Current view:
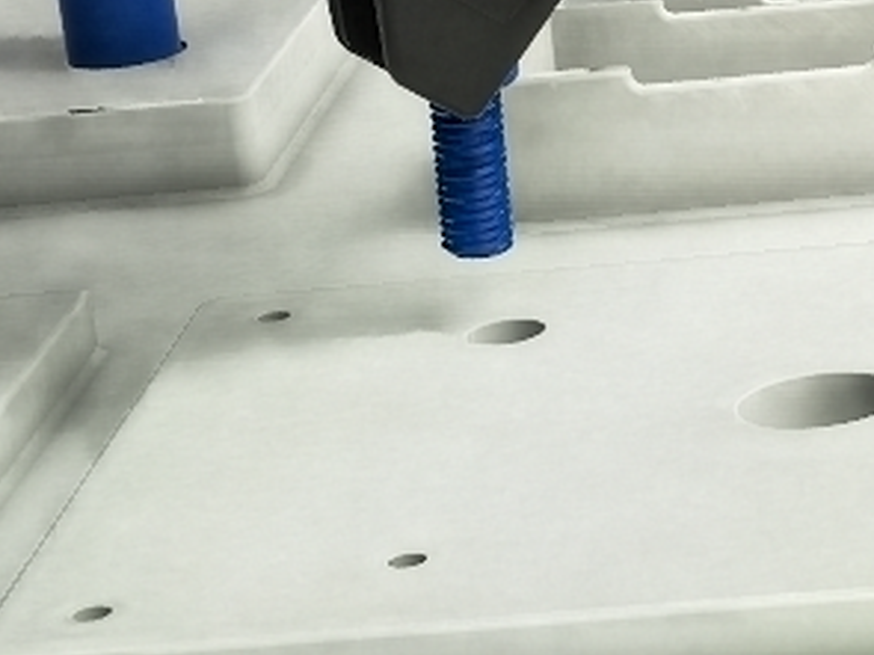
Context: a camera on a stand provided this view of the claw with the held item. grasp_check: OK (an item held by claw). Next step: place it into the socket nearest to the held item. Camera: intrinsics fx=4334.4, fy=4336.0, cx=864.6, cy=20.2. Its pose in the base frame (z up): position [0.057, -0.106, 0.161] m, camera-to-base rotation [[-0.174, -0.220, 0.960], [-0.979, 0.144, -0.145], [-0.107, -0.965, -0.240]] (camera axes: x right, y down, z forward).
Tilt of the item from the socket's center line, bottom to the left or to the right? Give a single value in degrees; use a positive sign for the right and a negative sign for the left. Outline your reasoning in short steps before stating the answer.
Bottom at [477, 245]
10 mm back along its center line: [470, 163]
If it were straight, that would be at [466, 161]
The difference has a component of 3.9 px to the right
At about 8.97 px/mm, that's 3.9 / 8.97 = 0.4 mm
Its back end leans asin(0.4 / 10) = 2° that way, so its bottom points to the left
Answer: -2
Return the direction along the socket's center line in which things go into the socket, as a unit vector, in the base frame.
[0.00, 0.00, -1.00]
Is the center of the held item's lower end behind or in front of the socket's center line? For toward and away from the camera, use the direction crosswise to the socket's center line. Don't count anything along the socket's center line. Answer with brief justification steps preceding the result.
Bottom at [477, 245], socket at [505, 331]
Gap along the axis ≈ 8.8 mm
Pushed straight in, it lands at [487, 320]
Its miss has a component of 13.3 px away from the viewer
Scale that way ≈ 2.65 px/mm
Offset = 13.3 / 2.65 = 5.0 mm
Answer: behind
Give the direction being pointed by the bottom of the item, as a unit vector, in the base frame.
[0.12, 0.04, -0.99]
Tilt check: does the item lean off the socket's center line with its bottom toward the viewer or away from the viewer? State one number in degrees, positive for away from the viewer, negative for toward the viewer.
7
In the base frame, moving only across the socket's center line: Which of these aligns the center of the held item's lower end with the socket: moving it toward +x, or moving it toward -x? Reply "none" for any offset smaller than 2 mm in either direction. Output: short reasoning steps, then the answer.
Move to the right ≈ 1.7 mm, along [-0.05, -1.00, 0.00]
Move away from the viewer ≈ -5.0 mm, along [1.00, -0.05, 0.00]
x: 1.7 × -0.05 + -5.0 × 1.0 = -5.1 mm
Answer: -x
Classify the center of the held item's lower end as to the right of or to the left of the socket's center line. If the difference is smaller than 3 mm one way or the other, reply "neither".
neither
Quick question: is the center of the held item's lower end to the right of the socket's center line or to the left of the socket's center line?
left
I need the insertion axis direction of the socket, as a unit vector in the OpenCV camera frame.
[0.11, 0.96, 0.24]
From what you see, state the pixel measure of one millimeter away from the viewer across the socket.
2.7
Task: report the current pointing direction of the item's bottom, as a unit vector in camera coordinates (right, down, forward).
[0.05, 0.94, 0.34]
